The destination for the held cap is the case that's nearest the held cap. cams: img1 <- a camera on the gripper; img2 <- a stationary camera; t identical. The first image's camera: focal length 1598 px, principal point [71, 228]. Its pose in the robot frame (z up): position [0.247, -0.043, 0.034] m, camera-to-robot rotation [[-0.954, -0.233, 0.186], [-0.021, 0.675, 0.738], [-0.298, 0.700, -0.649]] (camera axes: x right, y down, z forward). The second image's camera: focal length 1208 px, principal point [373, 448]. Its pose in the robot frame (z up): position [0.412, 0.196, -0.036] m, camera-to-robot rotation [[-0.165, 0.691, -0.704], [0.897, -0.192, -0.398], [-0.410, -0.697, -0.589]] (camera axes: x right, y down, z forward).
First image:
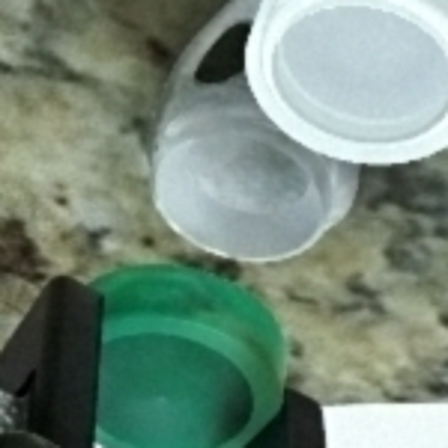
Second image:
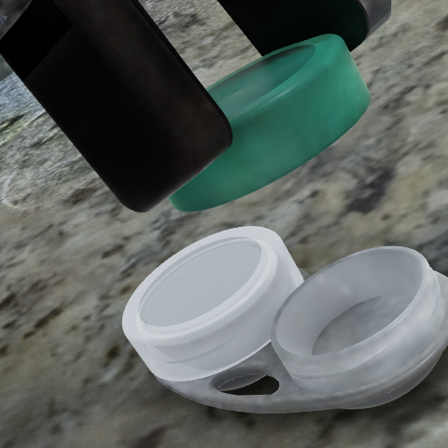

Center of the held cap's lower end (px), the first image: [172, 345]
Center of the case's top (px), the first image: [237, 198]
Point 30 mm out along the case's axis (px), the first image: [185, 353]
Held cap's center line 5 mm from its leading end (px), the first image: [167, 372]
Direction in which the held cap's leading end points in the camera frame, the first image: [0.17, -0.67, 0.72]
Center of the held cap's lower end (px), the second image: [271, 150]
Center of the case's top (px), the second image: [347, 300]
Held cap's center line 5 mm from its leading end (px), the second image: [253, 117]
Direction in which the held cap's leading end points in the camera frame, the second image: [0.45, 0.76, 0.46]
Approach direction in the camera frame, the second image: [0.41, 0.70, 0.59]
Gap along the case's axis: 27.7 mm
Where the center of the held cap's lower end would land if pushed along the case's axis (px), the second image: [356, 306]
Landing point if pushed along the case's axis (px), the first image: [221, 204]
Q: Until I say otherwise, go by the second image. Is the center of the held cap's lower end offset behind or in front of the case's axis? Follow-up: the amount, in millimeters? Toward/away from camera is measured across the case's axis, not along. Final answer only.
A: In front, 2.9 mm
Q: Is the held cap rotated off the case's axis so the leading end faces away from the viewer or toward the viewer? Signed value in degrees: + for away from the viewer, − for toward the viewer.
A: -8
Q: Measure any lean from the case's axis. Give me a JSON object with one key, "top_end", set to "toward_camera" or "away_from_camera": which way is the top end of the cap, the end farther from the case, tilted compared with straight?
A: {"top_end": "away_from_camera"}
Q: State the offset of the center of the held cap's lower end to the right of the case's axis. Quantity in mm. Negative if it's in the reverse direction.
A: 0.8
